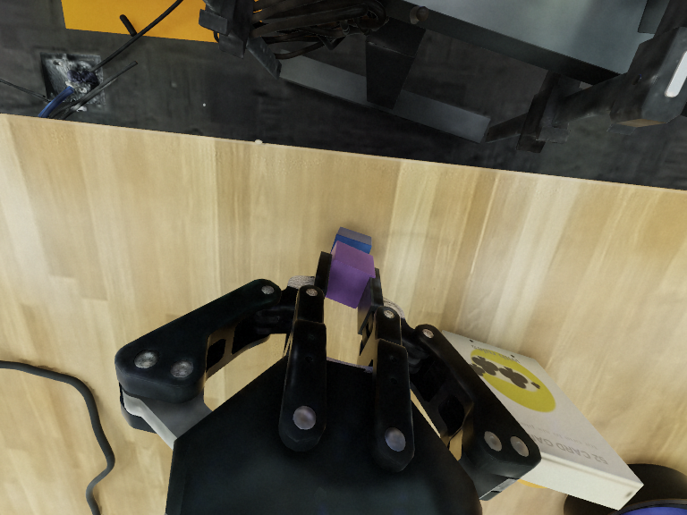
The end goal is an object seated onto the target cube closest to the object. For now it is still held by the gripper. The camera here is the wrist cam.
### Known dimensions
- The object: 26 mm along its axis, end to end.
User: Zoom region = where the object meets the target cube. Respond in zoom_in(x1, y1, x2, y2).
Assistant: zoom_in(290, 210, 390, 310)
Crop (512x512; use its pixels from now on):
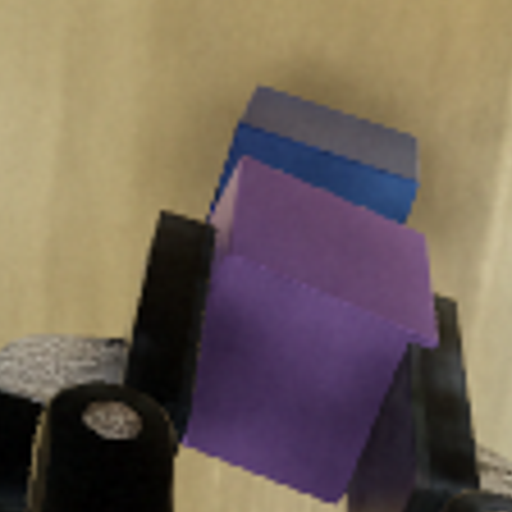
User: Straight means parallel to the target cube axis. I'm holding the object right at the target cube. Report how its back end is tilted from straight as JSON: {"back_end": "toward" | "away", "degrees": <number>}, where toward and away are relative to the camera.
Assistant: {"back_end": "away", "degrees": 9.5}
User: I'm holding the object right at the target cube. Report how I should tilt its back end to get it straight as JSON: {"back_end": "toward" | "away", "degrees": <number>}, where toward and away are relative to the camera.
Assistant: {"back_end": "toward", "degrees": 9.5}
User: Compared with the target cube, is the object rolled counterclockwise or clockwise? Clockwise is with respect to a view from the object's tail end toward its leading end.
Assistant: clockwise
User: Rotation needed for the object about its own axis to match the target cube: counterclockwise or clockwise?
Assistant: counterclockwise
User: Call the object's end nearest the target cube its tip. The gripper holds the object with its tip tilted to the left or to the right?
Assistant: The tip is tilted to the left.
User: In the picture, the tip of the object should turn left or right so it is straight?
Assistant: right
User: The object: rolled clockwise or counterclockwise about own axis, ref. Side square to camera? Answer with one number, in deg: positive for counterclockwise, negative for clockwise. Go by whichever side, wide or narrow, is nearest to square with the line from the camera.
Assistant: -22.6
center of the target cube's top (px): (299, 239)
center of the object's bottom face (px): (292, 274)
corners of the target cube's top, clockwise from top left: (237, 120), (422, 183), (358, 352), (181, 293)
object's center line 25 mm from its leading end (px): (285, 385)
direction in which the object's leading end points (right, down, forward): [0.04, -0.48, 0.88]
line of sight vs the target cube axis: 18.6 degrees
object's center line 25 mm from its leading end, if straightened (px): (274, 349)
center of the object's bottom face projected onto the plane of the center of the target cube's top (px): (298, 245)
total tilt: 10.7 degrees
